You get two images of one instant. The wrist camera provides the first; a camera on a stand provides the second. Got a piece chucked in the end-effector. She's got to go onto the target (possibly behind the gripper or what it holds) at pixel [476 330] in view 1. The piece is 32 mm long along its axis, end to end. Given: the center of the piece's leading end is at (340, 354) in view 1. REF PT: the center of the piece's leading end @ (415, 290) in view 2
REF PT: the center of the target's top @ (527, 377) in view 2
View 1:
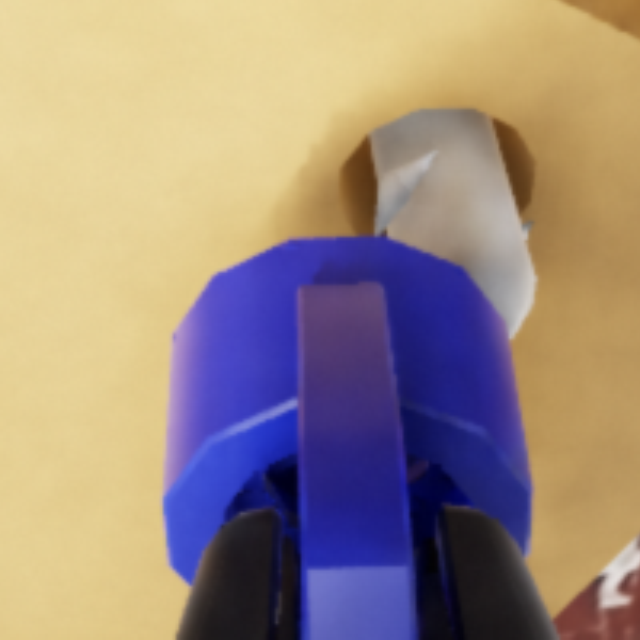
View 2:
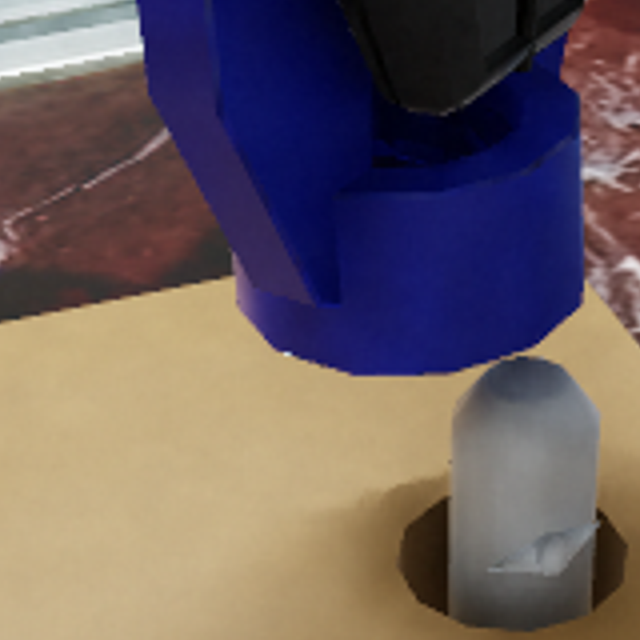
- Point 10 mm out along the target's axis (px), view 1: (507, 465)
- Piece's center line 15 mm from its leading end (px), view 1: (350, 575)
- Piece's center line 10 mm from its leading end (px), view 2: (405, 146)
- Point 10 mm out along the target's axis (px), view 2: (531, 238)
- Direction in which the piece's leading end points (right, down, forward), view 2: [-0.01, 0.86, 0.52]
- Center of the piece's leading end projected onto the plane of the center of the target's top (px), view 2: (415, 318)
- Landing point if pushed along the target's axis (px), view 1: (336, 327)

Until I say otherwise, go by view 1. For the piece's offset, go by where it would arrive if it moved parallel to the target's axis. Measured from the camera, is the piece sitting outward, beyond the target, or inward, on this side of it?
Inward

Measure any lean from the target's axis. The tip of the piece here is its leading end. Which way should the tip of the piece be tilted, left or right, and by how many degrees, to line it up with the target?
Left, 4 degrees

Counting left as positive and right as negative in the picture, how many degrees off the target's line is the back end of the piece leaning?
4°

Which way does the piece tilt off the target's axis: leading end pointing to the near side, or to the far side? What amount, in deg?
Far side, 1°

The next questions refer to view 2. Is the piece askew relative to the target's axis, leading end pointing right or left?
Right

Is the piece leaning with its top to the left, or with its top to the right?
Top to the left
